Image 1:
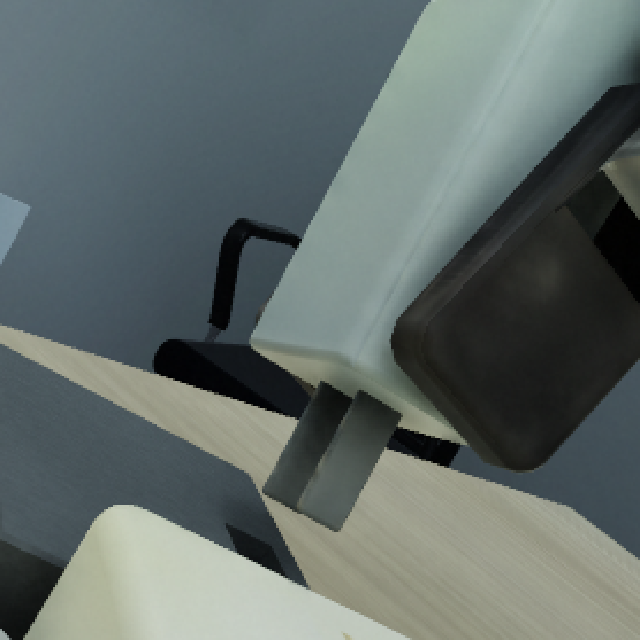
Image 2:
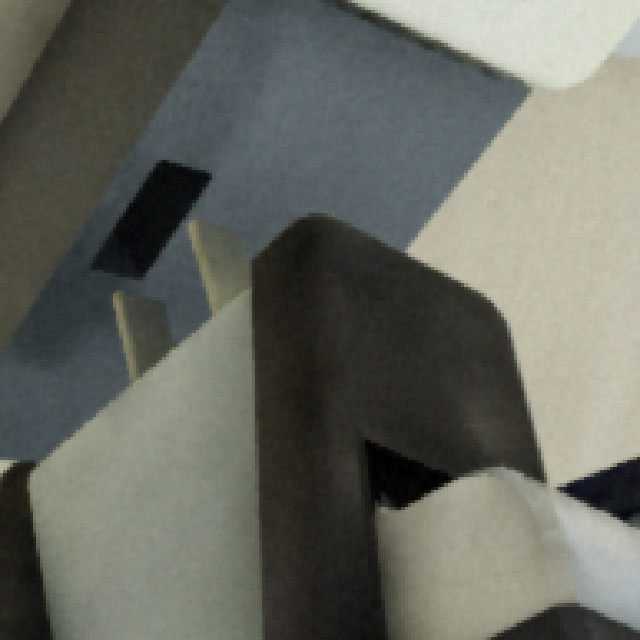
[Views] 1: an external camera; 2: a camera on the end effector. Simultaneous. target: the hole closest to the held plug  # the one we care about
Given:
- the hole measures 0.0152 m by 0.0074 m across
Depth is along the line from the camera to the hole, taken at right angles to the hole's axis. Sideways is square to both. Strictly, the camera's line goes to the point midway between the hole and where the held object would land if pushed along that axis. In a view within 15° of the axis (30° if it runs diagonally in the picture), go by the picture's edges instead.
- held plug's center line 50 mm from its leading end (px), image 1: [501, 140]
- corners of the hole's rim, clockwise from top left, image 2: [160, 158], [214, 174], [141, 280], [87, 268]
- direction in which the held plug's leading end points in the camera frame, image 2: [-0.20, -0.76, 0.61]
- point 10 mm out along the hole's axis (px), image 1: [303, 492]
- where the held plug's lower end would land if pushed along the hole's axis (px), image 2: [148, 216]
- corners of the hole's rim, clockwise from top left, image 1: [223, 521], [271, 545], [297, 598], [246, 573]
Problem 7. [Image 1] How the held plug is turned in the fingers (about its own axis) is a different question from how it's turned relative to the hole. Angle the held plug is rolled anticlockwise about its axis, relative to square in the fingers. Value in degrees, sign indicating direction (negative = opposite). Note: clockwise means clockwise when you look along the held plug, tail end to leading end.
-1
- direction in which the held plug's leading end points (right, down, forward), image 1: [-0.48, 0.88, 0.08]
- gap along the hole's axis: 7.6 mm
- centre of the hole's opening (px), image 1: [259, 558]
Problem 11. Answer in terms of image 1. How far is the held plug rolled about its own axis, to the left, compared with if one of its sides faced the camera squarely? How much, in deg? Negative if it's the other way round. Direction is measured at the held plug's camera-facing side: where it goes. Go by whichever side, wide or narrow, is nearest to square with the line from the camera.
-22
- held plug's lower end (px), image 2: [174, 263]
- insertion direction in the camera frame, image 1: [-0.52, 0.79, 0.31]
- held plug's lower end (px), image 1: [298, 512]
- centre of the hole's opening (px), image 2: [150, 221]
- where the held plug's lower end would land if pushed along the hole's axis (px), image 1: [265, 563]
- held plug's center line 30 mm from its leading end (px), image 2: [248, 549]
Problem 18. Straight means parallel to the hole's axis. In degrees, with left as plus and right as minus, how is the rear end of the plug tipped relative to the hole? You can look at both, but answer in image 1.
+5°
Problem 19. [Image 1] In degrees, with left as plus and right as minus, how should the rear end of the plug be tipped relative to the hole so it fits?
-5°
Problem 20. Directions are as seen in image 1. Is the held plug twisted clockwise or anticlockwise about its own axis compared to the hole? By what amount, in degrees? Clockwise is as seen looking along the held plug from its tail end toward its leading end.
clockwise, 1 deg
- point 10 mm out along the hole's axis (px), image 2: [185, 284]
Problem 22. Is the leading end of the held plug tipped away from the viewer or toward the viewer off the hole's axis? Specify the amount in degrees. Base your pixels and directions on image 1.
toward, 14 deg
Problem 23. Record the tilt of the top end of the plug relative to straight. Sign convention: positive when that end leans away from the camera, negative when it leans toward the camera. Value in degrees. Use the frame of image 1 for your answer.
14°
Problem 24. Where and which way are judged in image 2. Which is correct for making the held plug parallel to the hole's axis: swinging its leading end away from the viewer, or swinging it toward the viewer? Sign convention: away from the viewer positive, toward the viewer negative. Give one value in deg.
7
